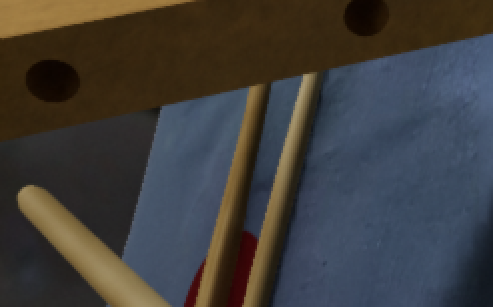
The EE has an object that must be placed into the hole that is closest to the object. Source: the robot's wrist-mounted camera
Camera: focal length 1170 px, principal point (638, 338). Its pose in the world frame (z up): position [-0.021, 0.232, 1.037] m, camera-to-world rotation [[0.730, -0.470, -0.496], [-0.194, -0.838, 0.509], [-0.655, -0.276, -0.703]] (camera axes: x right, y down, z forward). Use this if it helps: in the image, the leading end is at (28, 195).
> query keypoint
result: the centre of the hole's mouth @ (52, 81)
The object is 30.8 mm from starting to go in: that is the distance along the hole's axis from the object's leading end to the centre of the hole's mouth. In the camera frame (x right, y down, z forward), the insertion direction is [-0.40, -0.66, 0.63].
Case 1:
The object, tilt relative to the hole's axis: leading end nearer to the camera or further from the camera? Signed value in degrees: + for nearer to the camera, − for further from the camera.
1
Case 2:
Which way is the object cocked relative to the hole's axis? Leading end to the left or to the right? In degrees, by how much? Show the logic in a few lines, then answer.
Leading end at (28, 195)
10 mm back along its center line: (72, 239)
If it were straight, that would be at (34, 245)
The difference has a component of 38.4 px to the right
At about 9.29 px/mm, that's 38.4 / 9.29 = 4.1 mm
Its tail end leans asin(4.1 / 10) = 24° that way, so its leading end points to the left
Answer: 24 degrees left
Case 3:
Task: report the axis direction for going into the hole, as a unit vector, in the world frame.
[-0.29, 0.96, 0.00]
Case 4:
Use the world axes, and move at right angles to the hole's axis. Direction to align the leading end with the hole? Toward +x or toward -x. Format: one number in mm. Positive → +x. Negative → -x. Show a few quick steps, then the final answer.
Move to the right ≈ 4.8 mm, along [0.49, 0.15, -0.86]
Move further from the camera ≈ 2.3 mm, along [-0.82, -0.25, -0.52]
x: 4.8 × 0.49 + 2.3 × -0.82 = 0.5 mm
Answer: 0.5
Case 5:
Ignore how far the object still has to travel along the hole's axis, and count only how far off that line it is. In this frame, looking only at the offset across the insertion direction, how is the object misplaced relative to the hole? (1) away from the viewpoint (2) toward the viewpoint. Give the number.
2
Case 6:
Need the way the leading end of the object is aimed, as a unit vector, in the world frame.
[-0.45, 0.81, 0.36]
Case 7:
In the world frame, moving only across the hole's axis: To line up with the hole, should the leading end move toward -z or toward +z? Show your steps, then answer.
Move to the right ≈ 4.8 mm, along [0.49, 0.15, -0.86]
Move further from the camera ≈ 2.3 mm, along [-0.82, -0.25, -0.52]
z: 4.8 × -0.86 + 2.3 × -0.52 = -5.3 mm
Answer: -z
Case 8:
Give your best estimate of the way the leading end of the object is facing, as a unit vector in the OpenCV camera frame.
[-0.73, -0.57, 0.38]
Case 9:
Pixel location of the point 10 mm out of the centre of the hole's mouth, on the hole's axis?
(58, 119)
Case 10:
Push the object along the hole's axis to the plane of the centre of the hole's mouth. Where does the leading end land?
(13, 67)
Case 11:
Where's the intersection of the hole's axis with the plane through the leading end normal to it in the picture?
(72, 207)
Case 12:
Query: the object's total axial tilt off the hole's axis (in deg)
24
